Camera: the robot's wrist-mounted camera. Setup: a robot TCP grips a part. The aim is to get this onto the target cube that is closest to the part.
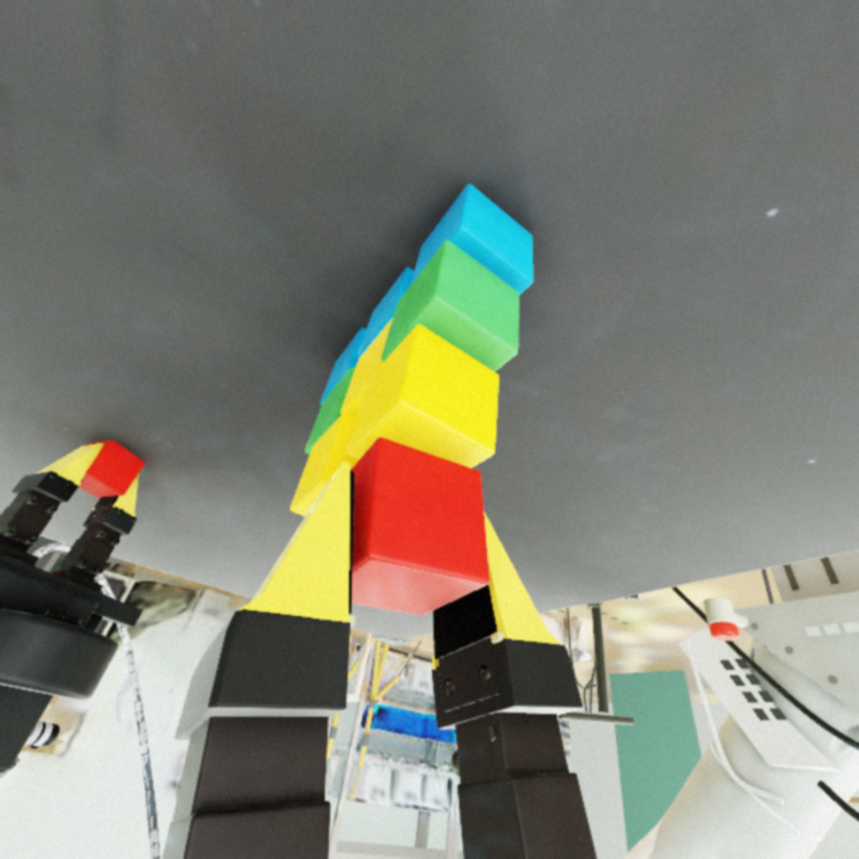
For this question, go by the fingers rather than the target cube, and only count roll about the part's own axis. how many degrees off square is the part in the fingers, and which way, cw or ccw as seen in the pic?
2° ccw
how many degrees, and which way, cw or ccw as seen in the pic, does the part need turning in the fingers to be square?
2° cw
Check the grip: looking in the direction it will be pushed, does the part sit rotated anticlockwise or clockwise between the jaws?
It sits rotated anticlockwise between the jaws.
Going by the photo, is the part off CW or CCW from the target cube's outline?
It's off 4° CCW.
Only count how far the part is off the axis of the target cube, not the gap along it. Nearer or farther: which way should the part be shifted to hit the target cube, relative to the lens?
Nearer
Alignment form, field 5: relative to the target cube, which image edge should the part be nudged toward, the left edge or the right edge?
Right edge
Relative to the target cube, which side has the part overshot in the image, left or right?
Left
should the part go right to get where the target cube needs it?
yes
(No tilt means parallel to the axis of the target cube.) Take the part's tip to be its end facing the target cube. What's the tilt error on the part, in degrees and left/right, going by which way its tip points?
8° left
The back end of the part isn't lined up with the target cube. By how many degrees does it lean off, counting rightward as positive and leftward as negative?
+8°
